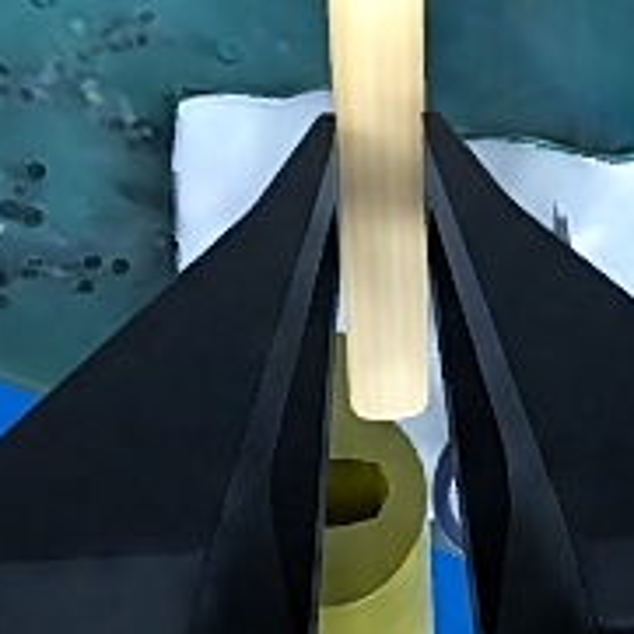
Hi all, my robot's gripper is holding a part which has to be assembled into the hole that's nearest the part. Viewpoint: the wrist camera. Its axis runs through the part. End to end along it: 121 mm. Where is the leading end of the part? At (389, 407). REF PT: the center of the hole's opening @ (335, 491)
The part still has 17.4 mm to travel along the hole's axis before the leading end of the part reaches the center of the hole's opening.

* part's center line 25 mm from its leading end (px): (385, 296)
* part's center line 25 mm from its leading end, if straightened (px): (382, 306)
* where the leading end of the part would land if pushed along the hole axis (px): (393, 470)
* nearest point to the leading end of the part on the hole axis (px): (328, 427)
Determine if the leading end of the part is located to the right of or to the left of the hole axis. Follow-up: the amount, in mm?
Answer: 12 mm right
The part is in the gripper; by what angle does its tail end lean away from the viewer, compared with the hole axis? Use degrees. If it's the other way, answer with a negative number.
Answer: 5
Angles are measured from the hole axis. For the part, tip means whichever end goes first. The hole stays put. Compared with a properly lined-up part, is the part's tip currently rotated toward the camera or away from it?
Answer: The tip is rotated 5° toward the camera.
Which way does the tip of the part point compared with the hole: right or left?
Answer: Left
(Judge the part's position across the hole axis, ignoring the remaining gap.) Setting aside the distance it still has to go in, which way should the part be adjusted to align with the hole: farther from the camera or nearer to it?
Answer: Nearer
